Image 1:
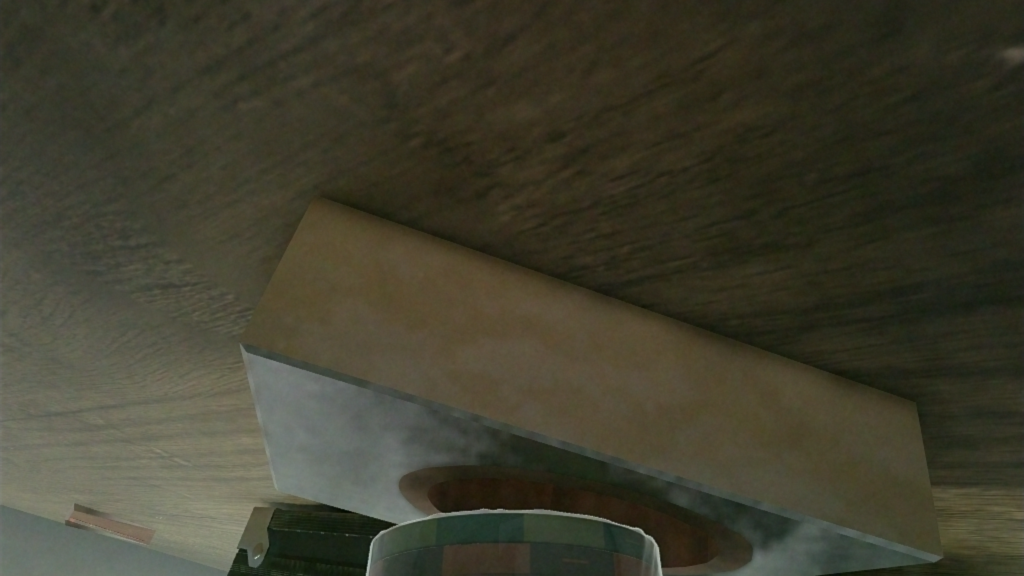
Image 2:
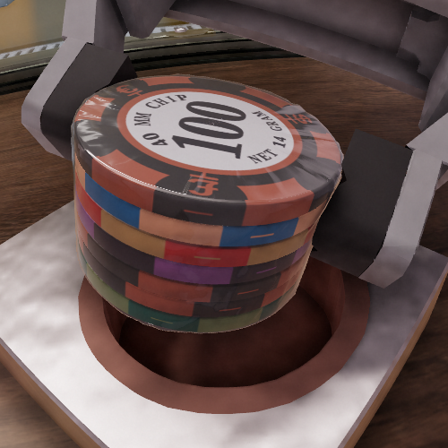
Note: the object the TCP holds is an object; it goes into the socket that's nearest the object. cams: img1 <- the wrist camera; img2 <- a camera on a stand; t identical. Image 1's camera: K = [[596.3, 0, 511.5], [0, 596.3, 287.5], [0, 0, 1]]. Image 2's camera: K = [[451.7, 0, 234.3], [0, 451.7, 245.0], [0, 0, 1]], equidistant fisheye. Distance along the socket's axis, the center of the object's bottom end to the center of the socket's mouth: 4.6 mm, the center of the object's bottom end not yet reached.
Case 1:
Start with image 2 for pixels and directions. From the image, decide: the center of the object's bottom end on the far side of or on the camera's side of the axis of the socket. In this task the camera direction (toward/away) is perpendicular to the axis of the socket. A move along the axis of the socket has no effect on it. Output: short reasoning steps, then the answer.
Image 2: leading end at (190, 246), socket at (223, 283)
Image 1: leading end at (514, 547), socket at (567, 528)
Let g be the gap along the axis, d the offset away from image 2's camera, and s the offset to the right in image 2
s ≈ -5.4 mm
In image 2 it looks 6.9 mm out along the axis: 0.72 g + 0.7 d + 0.03 s = 6.9
In image 1 it looks 3.9 mm out along the axis: 0.98 g - 0.19 d - 0.09 s = 3.9
Solving: g = 4.5 mm, d = 5.4 mm
=> Far side
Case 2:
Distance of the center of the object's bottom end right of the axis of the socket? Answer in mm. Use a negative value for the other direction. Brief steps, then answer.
Leading end at (190, 246), socket at (223, 283)
Gap along the axis ≈ 4.6 mm
Pushed straight in, it lands at (192, 265)
Its miss has a component of 29.6 px left
Scale that way ≈ 5.47 px/mm
Offset = 29.6 / 5.47 = 5.4 mm
=> -5.4
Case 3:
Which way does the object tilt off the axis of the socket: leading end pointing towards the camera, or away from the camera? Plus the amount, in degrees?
Away, 2°
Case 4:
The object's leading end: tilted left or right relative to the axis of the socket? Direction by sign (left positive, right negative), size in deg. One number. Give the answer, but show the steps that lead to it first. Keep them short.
Leading end at (190, 246)
20 mm back along its center line: (207, 150)
If it were straight, that would be at (182, 147)
The difference has a component of 24.9 px right
At about 6.46 px/mm, that's 24.9 / 6.46 = 3.9 mm
Its rear end leans asin(3.9 / 20) = 11° that way, so its leading end points left
=> +11
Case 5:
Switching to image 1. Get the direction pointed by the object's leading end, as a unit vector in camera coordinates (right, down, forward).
[0.01, -0.80, 0.59]
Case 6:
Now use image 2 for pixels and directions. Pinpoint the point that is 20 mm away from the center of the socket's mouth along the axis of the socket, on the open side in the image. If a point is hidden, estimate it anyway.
(220, 188)
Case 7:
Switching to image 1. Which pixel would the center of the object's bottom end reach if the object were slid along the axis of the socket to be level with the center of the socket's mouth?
(520, 514)
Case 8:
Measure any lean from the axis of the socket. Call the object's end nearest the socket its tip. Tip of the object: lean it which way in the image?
Right
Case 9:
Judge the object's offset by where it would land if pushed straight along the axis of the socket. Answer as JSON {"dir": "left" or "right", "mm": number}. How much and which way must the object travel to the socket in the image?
{"dir": "right", "mm": 7.3}
